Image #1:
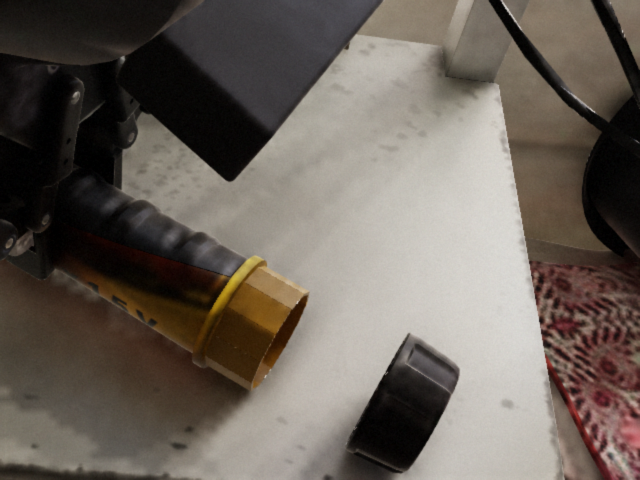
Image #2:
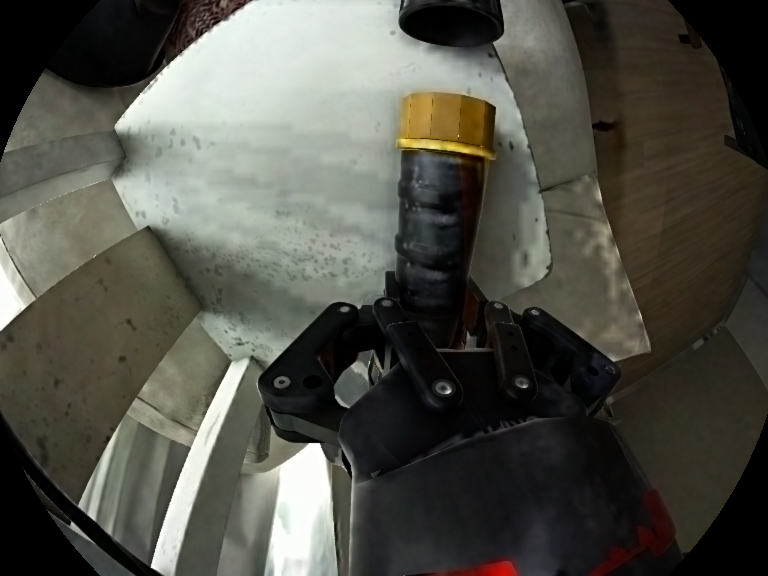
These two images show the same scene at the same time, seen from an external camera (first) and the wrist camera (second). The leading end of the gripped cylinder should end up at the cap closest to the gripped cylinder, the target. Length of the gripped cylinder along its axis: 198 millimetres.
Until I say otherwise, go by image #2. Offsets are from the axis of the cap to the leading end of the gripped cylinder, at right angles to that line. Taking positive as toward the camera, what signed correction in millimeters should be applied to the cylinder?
+3.2 mm
